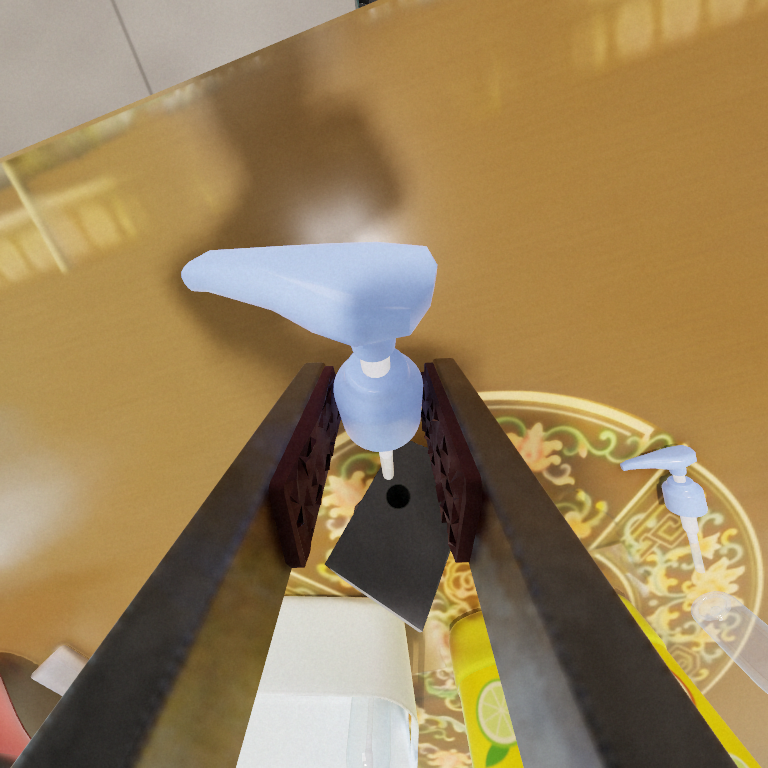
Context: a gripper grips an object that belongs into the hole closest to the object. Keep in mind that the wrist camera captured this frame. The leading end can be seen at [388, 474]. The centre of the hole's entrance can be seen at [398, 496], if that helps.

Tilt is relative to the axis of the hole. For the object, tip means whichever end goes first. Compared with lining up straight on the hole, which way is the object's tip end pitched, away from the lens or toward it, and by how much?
Away from the lens, 8.7°
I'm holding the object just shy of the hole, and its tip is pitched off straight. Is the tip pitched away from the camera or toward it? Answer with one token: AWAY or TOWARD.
AWAY
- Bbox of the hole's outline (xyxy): [386, 484, 409, 508]
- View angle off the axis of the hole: 19.9°
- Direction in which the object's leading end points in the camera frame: [0.04, 0.54, 0.84]
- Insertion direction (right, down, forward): [0.07, 0.66, 0.75]
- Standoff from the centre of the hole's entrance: 27.7 mm
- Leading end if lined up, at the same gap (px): [396, 472]
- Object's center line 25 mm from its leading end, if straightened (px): [384, 445]
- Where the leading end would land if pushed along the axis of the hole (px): [391, 497]
